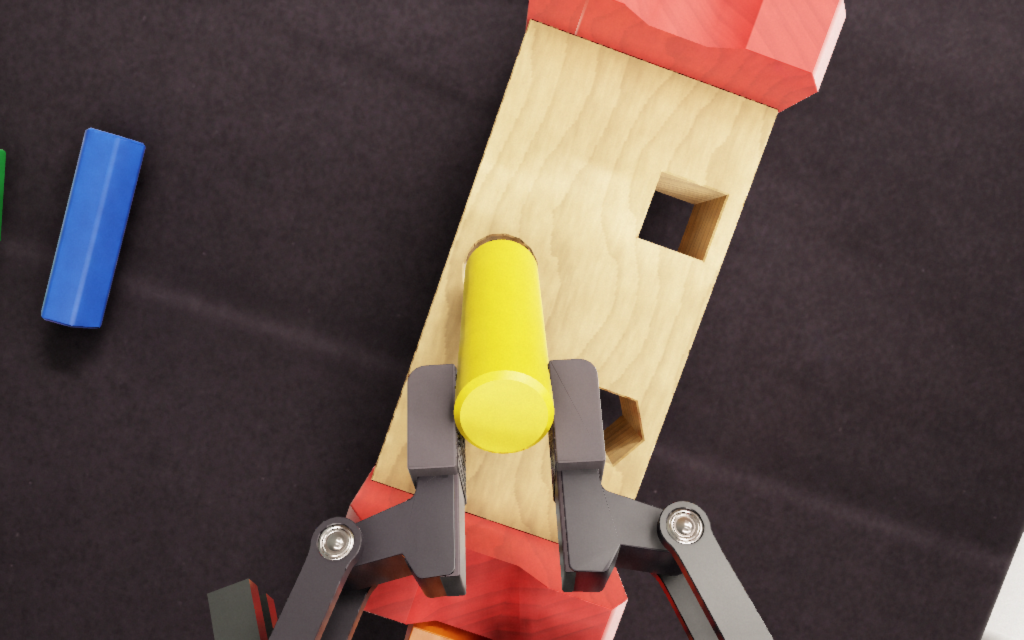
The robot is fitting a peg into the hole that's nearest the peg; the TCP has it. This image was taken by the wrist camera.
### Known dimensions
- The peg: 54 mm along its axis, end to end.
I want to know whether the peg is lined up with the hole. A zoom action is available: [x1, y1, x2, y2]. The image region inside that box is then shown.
[300, 110, 640, 450]
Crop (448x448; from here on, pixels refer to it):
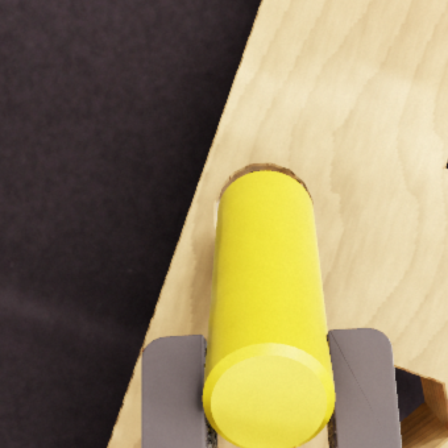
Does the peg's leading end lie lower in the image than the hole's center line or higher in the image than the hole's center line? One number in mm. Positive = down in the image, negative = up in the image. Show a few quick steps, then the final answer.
Leading end at [265, 213], hole at [263, 213]
Gap along the axis ≈ 5.8 mm
Pushed straight in, it lands at [265, 212]
Its miss has a component of 0.8 px up in the image
Scale that way ≈ 5.96 px/mm
Offset = 0.8 / 5.96 = 0.1 mm
So: -0.1
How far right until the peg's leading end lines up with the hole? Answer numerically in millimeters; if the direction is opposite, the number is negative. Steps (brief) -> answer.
Leading end at [265, 213], hole at [263, 213]
Gap along the axis ≈ 5.8 mm
Pushed straight in, it lands at [265, 212]
Its miss has a component of 1.6 px right
Scale that way ≈ 5.95 px/mm
Offset = 1.6 / 5.95 = 0.3 mm
So: -0.3
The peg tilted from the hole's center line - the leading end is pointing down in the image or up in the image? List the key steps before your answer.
Leading end at [265, 213]
50 mm back along its center line: [268, 385]
If it were straight, that would be at [266, 218]
The difference has a component of 170.6 px down in the image
At about 8.47 px/mm, that's 170.6 / 8.47 = 20.1 mm
Its rear end leans asin(20.1 / 50) = 24° that way, so its leading end points up in the image
So: up
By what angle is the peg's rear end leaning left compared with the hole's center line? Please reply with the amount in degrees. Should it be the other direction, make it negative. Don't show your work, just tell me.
0
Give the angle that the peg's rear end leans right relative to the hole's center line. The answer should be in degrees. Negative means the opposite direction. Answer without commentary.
0
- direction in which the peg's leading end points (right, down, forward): [-0.02, -0.47, 0.88]
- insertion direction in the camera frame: [-0.02, -0.07, 1.00]
